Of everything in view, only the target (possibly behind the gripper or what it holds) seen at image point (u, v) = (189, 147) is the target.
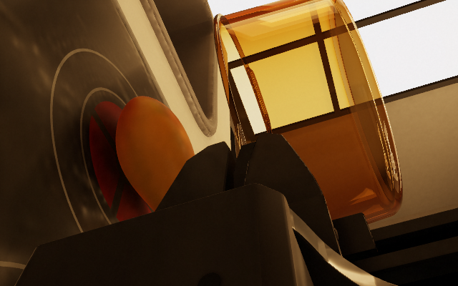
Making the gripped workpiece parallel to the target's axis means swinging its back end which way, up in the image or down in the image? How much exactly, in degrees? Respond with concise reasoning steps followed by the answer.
Leading end at [256, 133]
30 mm back along its center line: [340, 107]
If it were straight, that would be at [340, 109]
The difference has a component of 1.5 px up in the image
At about 2.95 px/mm, that's 1.5 / 2.95 = 0.5 mm
Its back end leans asin(0.5 / 30) = 1° that way, so its leading end points down in the image
Answer: Down, 1°

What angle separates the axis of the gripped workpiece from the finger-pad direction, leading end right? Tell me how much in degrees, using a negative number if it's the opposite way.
-90

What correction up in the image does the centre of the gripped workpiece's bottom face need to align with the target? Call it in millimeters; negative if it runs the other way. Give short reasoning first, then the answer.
Leading end at [256, 133], target at [189, 147]
Gap along the axis ≈ 24.9 mm
Pushed straight on, it lands at [189, 152]
Its miss has a component of 4.9 px down in the image
Scale that way ≈ 2.76 px/mm
Offset = 4.9 / 2.76 = 1.8 mm
Answer: 1.8

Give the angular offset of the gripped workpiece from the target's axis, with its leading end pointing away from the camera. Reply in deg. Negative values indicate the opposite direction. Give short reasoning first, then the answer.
If it were straight, the gripped workpiece would be seen about 84° from end-on
It's seen about 83° from end-on
Its back end leans 84 - 83 = 1° toward the camera, so its leading end points away from the camera
Answer: 1

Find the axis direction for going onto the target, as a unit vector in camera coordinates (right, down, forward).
[-0.95, 0.27, 0.17]

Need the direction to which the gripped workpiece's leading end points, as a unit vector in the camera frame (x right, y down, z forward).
[-0.94, 0.29, 0.18]
